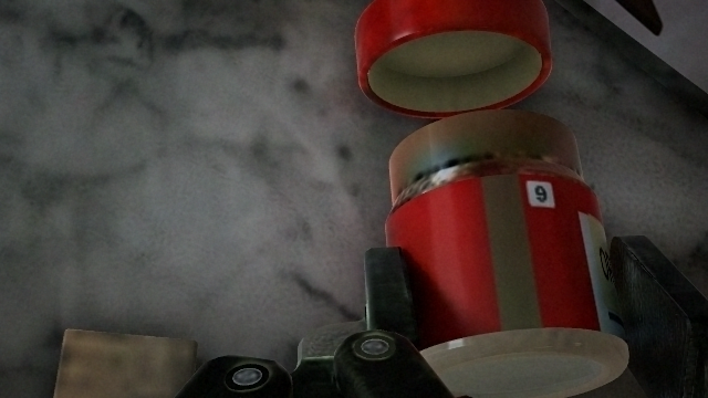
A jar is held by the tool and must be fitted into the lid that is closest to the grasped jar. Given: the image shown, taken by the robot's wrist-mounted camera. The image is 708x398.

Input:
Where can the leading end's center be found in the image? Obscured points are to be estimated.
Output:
[481, 158]
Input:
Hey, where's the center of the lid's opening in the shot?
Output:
[454, 77]
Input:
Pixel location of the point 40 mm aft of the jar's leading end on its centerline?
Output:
[506, 337]
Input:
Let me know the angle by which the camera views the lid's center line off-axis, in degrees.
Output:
62 degrees
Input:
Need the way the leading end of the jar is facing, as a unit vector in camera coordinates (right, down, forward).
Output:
[-0.06, -0.90, 0.44]
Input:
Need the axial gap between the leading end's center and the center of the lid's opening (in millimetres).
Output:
20.6 mm
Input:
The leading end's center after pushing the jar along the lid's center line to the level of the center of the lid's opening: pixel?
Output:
[473, 74]
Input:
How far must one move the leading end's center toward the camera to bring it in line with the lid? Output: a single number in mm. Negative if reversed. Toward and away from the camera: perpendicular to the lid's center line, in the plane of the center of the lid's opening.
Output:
-0.6
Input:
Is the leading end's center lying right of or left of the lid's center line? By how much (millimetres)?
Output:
Right, 4.3 mm
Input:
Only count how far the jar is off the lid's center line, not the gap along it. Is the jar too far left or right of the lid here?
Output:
right
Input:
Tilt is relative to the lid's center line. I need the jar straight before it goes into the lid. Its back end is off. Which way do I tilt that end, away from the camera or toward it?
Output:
Away from the camera.
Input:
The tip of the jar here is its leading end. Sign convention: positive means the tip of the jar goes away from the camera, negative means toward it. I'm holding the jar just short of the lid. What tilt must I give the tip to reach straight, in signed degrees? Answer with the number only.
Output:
-6
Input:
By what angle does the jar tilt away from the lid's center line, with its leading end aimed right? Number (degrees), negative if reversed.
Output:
-2
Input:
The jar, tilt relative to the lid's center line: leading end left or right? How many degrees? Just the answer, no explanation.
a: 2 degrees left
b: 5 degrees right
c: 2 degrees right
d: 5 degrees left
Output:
a
